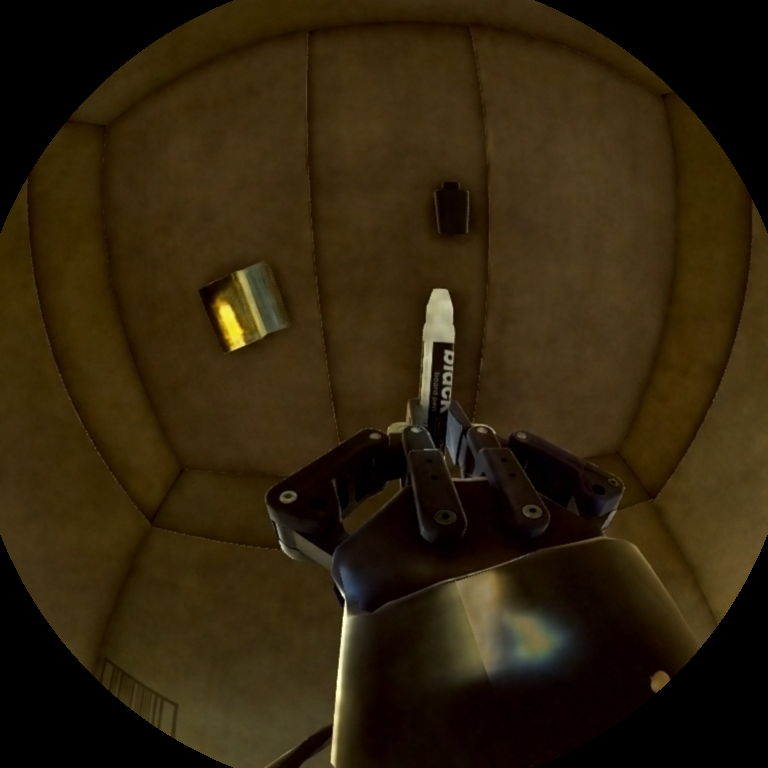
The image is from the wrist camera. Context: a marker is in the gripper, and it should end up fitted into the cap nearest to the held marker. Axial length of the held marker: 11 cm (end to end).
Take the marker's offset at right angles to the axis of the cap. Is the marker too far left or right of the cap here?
left

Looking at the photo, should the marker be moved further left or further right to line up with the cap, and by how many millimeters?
Further right, 7.1 mm

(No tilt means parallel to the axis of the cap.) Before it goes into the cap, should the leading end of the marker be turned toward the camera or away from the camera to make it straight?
toward

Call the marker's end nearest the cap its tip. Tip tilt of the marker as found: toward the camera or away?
As found, the tip is tilted 21° away from the camera.

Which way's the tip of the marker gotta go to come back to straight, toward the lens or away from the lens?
Toward
